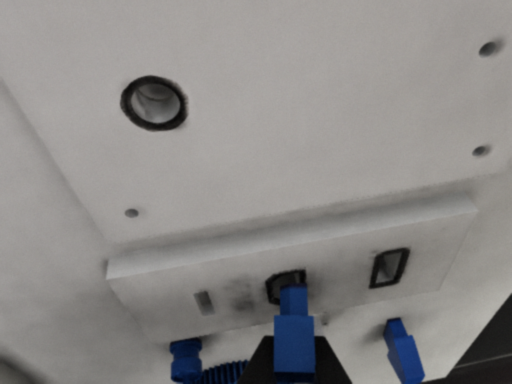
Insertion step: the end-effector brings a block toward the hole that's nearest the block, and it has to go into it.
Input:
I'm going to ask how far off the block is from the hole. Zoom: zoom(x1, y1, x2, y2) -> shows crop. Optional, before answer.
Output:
zoom(210, 184, 410, 384)
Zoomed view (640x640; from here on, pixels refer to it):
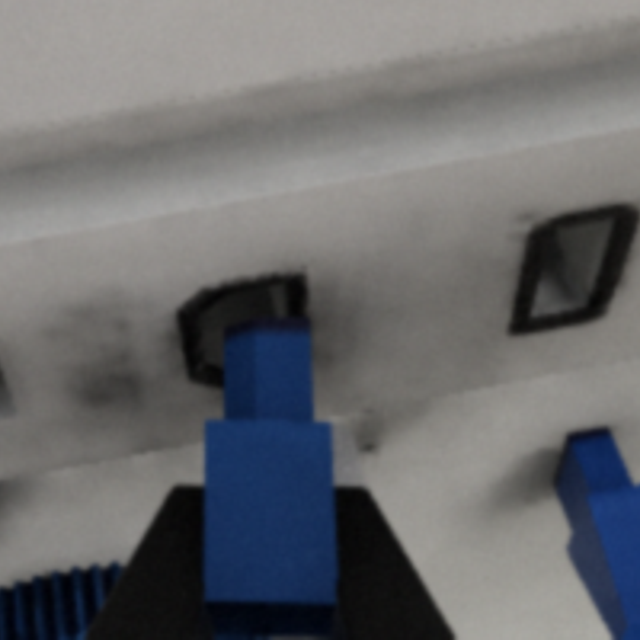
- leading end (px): (267, 347)
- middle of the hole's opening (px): (246, 334)
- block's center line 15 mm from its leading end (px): (269, 494)
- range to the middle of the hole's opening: 13.8 cm
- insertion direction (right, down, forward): [-0.15, -0.71, 0.69]
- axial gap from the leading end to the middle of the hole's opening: 3.1 mm
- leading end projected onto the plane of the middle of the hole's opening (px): (261, 321)
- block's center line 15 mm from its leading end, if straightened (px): (301, 483)
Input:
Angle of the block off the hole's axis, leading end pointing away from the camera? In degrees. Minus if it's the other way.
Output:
-9
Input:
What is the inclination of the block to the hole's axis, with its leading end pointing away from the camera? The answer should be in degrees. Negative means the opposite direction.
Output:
-9
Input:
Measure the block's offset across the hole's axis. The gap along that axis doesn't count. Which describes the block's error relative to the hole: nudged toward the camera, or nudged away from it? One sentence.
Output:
It's nudged toward the camera.
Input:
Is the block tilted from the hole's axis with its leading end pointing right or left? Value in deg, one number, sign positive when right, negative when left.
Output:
13
